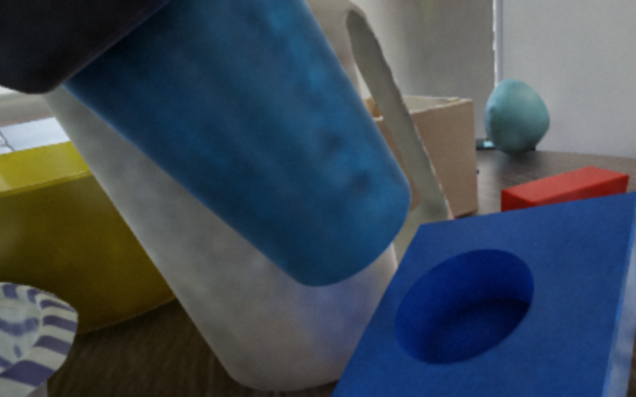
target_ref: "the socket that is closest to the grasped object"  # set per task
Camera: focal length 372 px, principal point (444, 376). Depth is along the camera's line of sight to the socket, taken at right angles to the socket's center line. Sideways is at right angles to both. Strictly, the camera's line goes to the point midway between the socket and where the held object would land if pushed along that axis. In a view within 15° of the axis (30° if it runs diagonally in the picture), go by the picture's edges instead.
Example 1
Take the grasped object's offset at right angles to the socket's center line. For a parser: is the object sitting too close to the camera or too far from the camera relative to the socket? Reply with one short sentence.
It is too far from the camera.

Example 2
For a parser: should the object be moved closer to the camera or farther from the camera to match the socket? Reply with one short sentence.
It should be moved closer to the camera.

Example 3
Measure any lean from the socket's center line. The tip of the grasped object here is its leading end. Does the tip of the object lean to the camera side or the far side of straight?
It leans to the far side, by 8°.

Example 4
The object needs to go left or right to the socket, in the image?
Right

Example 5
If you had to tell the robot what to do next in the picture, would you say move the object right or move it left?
I'd say move it right.

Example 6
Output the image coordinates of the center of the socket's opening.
(459, 302)

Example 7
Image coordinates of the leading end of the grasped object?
(346, 225)

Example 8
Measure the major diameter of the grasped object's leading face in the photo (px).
151

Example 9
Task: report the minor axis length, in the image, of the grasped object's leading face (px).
85

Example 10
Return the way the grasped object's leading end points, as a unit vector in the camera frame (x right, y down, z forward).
[0.40, 0.39, 0.83]

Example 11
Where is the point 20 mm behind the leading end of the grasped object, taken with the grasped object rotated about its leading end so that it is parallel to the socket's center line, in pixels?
(269, 119)

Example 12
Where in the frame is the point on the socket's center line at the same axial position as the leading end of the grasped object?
(411, 215)

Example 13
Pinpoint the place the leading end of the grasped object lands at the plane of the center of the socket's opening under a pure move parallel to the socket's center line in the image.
(401, 302)
